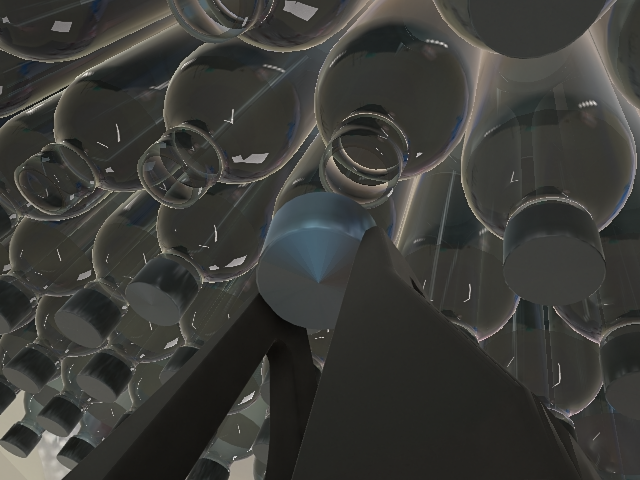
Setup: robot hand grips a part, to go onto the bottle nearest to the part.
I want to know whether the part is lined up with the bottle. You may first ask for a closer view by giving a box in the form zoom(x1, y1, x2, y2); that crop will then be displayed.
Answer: zoom(250, 50, 550, 350)
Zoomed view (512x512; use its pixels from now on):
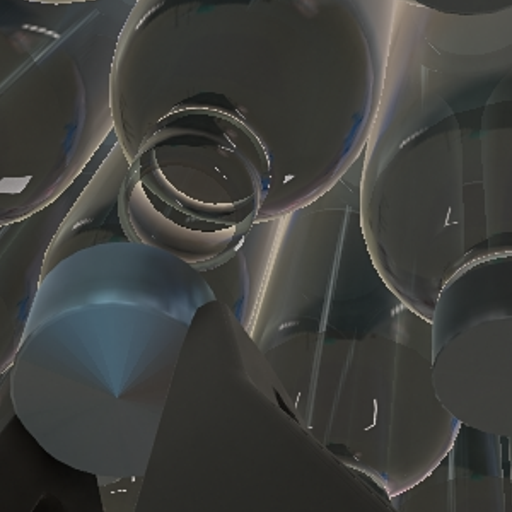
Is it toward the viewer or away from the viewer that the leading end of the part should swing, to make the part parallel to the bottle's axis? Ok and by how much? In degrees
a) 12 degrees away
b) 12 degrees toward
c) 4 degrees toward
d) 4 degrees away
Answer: b
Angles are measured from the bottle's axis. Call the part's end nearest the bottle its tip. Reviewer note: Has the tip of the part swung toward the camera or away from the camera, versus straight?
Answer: The tip has swung 12° away from the camera.
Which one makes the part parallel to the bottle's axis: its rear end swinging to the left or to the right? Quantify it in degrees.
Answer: 10 degrees left
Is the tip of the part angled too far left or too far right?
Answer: Too far left
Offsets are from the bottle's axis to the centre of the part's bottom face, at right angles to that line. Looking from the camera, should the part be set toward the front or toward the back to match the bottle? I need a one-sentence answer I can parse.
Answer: It should be set toward the back.
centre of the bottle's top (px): [181, 216]
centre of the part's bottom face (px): [125, 329]
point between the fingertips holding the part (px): [140, 382]
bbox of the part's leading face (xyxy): [30, 241, 222, 406]
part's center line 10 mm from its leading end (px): [120, 367]
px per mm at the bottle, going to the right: 5.5
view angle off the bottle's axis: 34 degrees
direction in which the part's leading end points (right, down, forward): [0.07, -0.51, 0.85]
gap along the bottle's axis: 36.3 mm
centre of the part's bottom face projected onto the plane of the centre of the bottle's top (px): [184, 205]
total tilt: 16 degrees
